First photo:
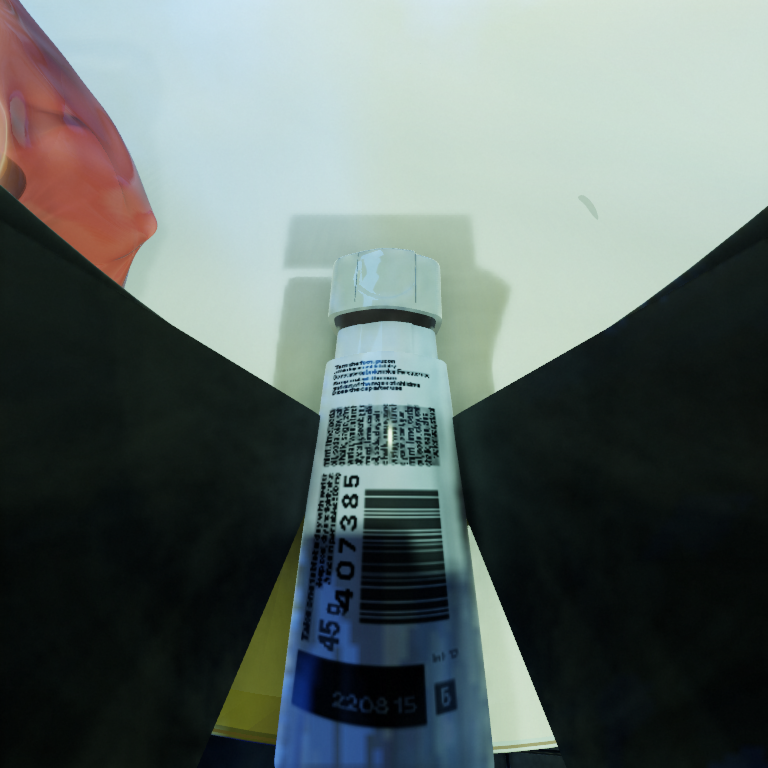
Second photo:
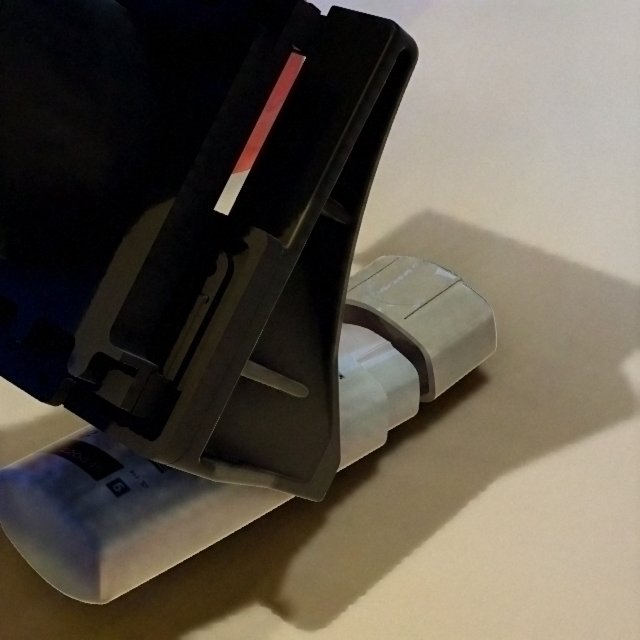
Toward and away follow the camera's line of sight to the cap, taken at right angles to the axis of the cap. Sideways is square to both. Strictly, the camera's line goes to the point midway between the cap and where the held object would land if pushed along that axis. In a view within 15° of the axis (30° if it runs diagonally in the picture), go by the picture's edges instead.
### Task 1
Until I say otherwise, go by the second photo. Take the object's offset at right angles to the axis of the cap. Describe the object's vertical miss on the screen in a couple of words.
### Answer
Too far down
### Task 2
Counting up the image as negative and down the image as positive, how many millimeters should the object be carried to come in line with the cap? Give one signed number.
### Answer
-2.9 mm
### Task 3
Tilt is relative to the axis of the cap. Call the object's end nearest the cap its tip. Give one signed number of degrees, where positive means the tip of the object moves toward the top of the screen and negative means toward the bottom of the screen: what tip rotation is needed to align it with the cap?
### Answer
7
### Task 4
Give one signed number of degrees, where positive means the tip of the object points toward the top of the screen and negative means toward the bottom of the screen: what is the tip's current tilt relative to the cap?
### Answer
-7
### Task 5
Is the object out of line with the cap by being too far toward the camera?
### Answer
No
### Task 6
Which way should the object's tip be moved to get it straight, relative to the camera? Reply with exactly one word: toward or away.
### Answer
toward
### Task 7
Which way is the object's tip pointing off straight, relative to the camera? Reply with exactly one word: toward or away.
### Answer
away
